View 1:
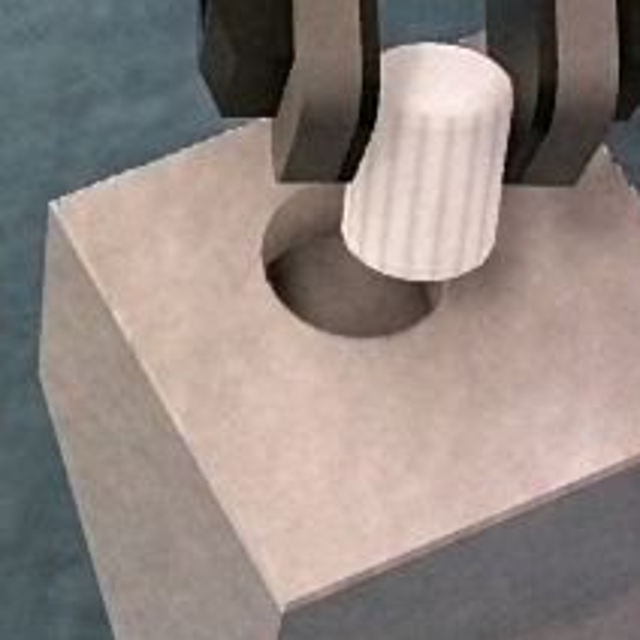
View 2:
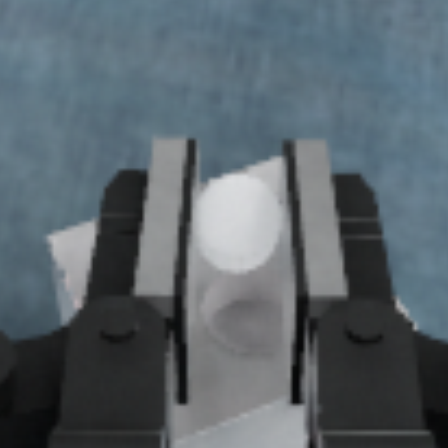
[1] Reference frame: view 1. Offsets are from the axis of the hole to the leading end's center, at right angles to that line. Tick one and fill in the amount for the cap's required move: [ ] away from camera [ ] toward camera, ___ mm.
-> Away from camera, 5.7 mm
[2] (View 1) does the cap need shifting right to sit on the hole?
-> no
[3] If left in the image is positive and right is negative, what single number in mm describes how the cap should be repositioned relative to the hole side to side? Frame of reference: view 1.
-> +5.1 mm
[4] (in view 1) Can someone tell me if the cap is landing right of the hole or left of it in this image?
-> It's landing right of it.
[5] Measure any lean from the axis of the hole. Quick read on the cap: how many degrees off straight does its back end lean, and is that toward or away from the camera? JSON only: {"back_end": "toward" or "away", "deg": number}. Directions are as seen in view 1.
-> {"back_end": "away", "deg": 26}
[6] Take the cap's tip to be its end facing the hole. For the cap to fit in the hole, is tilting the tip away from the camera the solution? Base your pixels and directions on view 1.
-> Yes
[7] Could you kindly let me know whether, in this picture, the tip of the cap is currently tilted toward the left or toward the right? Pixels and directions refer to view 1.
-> The tip is tilted toward the right.
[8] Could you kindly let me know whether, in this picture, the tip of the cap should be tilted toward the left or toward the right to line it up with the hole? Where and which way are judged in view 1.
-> The tip should be tilted toward the left.
